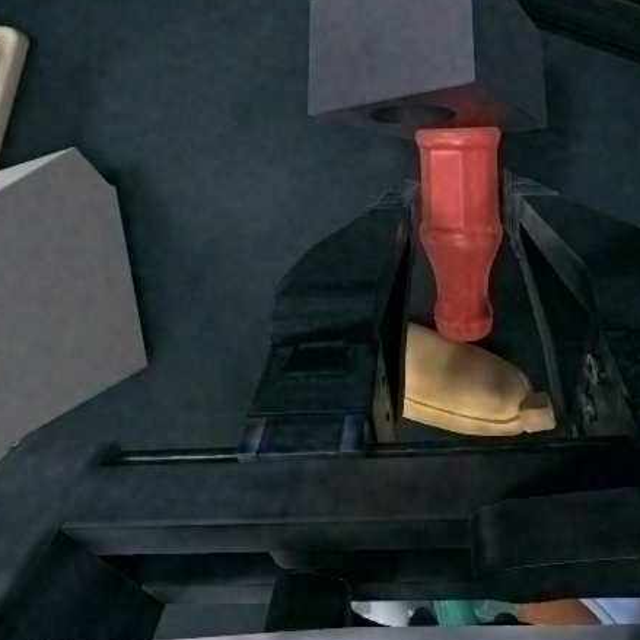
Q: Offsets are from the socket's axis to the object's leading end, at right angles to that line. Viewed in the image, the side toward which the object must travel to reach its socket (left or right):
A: Left
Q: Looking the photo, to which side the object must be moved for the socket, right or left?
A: Left
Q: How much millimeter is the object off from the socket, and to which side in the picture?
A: 16 mm to the right
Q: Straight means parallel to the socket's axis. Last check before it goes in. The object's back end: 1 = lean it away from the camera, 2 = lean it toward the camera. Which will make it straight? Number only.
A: 2
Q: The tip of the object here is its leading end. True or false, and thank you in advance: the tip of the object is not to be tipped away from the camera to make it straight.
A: False
